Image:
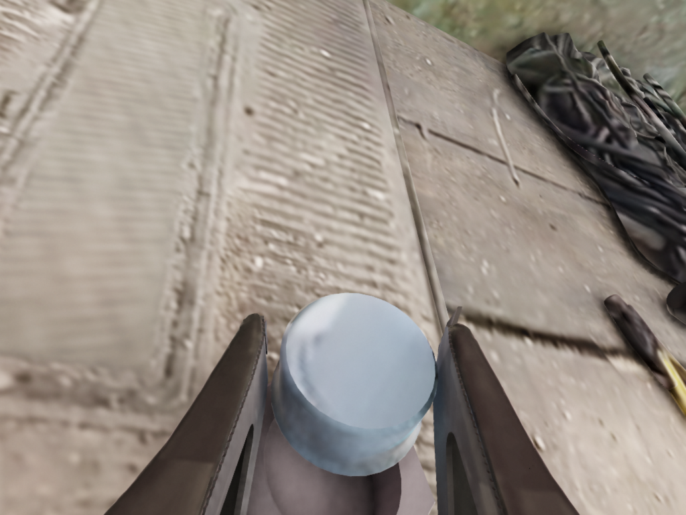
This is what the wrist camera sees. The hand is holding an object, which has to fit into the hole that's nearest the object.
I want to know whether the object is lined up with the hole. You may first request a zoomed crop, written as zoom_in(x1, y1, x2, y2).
zoom_in(160, 205, 470, 515)
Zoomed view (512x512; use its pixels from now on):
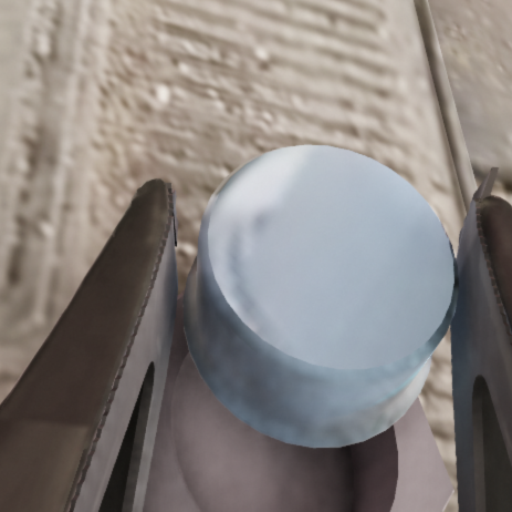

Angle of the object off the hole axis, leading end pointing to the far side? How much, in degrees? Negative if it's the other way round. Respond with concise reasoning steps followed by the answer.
Leading end at (308, 317)
20 mm back along its center line: (342, 247)
If it were straight, that would be at (389, 252)
The difference has a component of 30.3 px to the near side
At about 6.27 px/mm, that's 30.3 / 6.27 = 4.8 mm
Its tail end leans asin(4.8 / 20) = 14° that way, so its leading end points to the far side
Answer: 14

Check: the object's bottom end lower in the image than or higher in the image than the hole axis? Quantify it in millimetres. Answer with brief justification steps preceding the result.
Leading end at (308, 317), hole at (290, 430)
Gap along the axis ≈ 13.6 mm
Pushed straight in, it lands at (264, 354)
Its miss has a component of 77.1 px toward the top of the picture
Scale that way ≈ 7.31 px/mm
Offset = 77.1 / 7.31 = 10.5 mm
Answer: higher, 10.5 mm

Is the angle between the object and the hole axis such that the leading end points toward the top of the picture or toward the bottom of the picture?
down
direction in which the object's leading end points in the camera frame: [-0.19, 0.63, 0.76]
